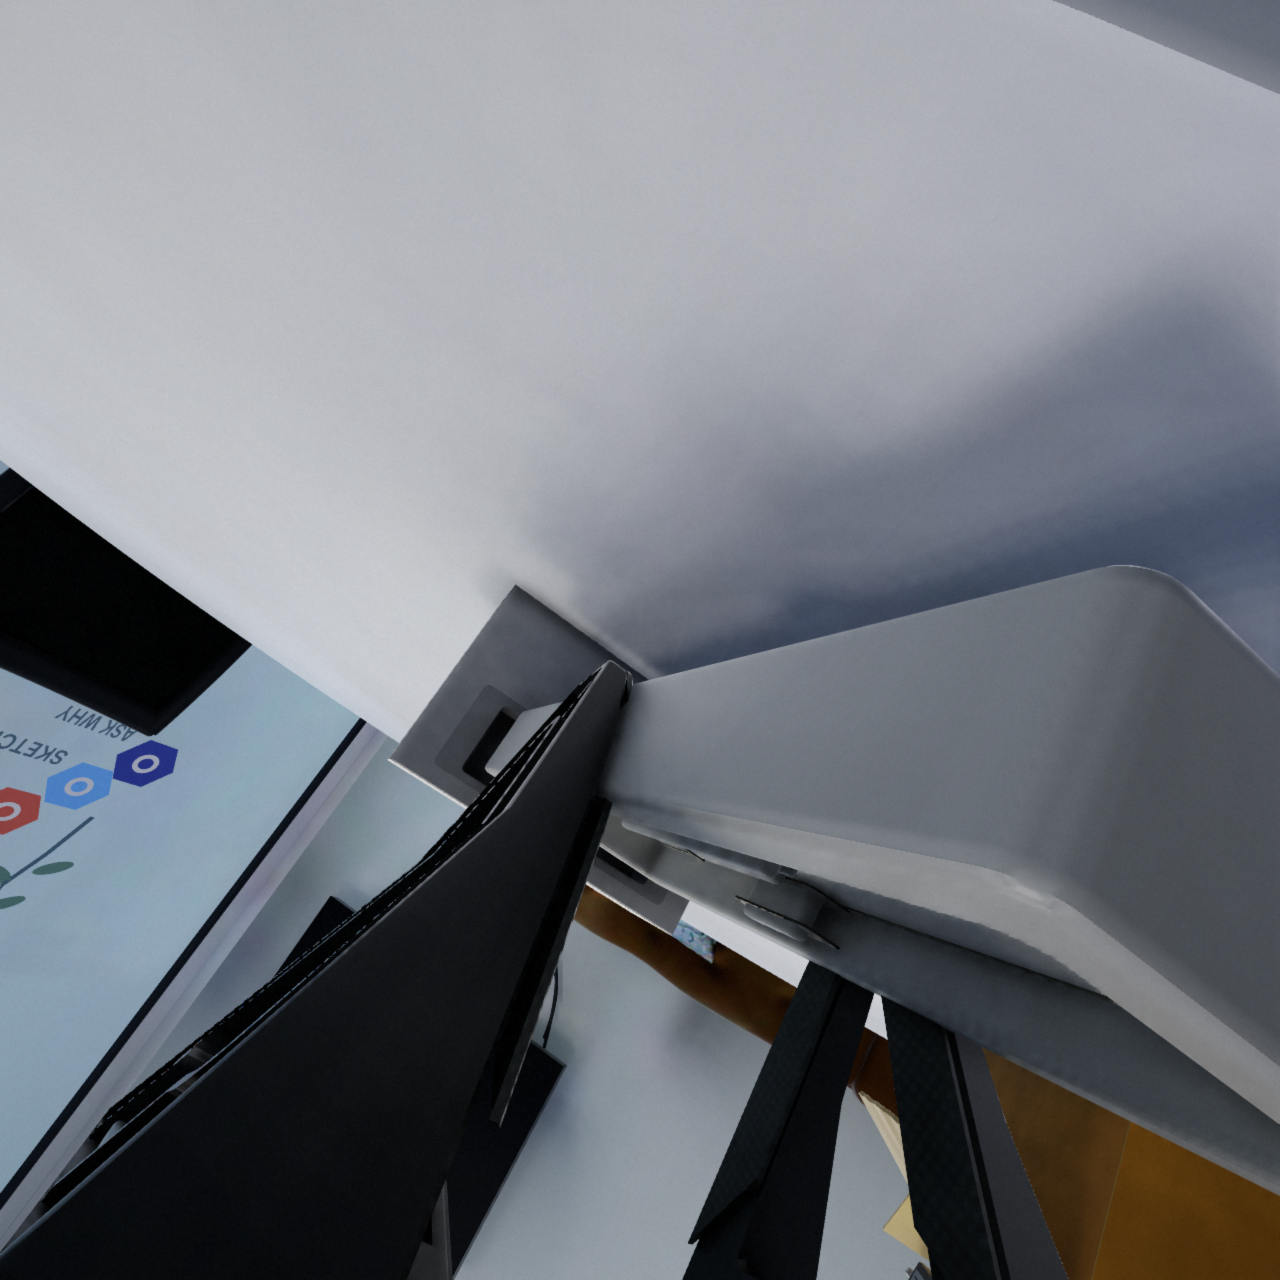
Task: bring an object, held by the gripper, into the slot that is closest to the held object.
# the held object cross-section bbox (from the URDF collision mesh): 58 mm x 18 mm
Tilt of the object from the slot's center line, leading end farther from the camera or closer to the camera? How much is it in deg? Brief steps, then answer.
If it were straight, the object would be seen about 17° from end-on
It's seen about 17° from end-on
Its rear end leans 17 - 17 = 0°
Answer: 0 degrees
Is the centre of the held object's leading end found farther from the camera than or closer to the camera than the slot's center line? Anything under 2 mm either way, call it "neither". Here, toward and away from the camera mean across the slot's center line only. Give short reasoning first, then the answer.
Leading end at (591, 799), slot at (574, 796)
Gap along the axis ≈ 6.1 mm
Pushed straight in, it lands at (585, 798)
Its miss has a component of 10.5 px farther from the camera
Scale that way ≈ 3.51 px/mm
Offset = 10.5 / 3.51 = 3.0 mm
Answer: farther
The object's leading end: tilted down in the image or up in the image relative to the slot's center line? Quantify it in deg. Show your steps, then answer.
Leading end at (591, 799)
50 mm back along its center line: (662, 817)
If it were straight, that would be at (664, 810)
The difference has a component of 7.0 px down in the image
At about 5.15 px/mm, that's 7.0 / 5.15 = 1.4 mm
Its rear end leans asin(1.4 / 50) = 2° that way, so its leading end points up in the image
Answer: 2 degrees up
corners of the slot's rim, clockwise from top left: (504, 704), (678, 821), (643, 886), (460, 769)
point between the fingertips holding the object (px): (750, 801)
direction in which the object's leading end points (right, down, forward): [-0.35, 0.14, 0.93]
